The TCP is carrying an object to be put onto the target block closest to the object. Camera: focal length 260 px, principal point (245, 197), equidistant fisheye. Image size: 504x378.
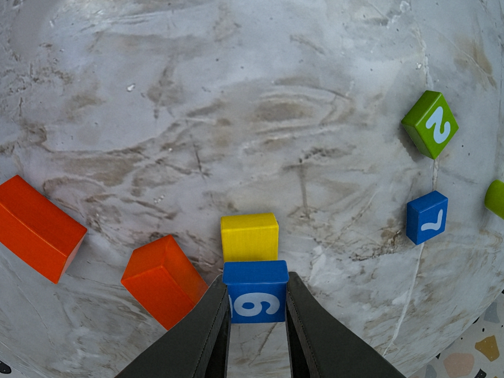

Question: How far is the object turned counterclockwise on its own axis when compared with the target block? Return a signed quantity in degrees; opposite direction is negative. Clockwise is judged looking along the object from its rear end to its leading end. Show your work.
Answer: Across its leading end, its midline runs from (226, 282) to (284, 280)
Matched to the target block, that would run from (226, 282) to (284, 280)
So it's rolled about 0°
Answer: 0
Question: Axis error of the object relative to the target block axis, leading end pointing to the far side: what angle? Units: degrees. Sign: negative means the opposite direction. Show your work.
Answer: If it were straight, the object would be seen about 44° from end-on
It's seen about 45° from end-on
Its rear end leans 45 - 44 = 1° to the far side, so its leading end points to the near side
Answer: -1
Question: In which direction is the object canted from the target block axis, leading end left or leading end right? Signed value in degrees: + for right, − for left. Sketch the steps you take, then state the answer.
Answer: Leading end at (255, 282)
10 mm back along its center line: (256, 297)
If it were straight, that would be at (258, 297)
The difference has a component of 2.4 px left
At about 2.24 px/mm, that's 2.4 / 2.24 = 1.1 mm
Its rear end leans asin(1.1 / 10) = 6° that way, so its leading end points right
Answer: 6
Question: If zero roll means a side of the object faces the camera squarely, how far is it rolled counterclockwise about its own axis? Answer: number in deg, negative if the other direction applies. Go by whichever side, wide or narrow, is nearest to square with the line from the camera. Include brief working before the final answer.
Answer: Across its leading end, its midline runs from (226, 282) to (284, 280)
Square to the camera, that would run from (226, 282) to (284, 280)
So it's rolled about 0°
Answer: 0
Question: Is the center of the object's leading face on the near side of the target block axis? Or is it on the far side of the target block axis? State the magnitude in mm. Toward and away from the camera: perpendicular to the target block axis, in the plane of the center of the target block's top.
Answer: far side, 5.9 mm
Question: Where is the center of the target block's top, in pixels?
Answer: (251, 251)
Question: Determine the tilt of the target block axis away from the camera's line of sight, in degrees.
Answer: 37 degrees
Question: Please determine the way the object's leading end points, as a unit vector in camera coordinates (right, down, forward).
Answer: [0.01, -0.44, 0.90]
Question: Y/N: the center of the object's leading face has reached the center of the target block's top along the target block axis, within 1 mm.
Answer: no
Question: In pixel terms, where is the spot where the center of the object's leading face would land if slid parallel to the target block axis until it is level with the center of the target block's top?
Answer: (251, 260)
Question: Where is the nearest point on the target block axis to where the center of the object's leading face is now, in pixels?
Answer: (255, 272)
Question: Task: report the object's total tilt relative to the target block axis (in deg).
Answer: 6 degrees
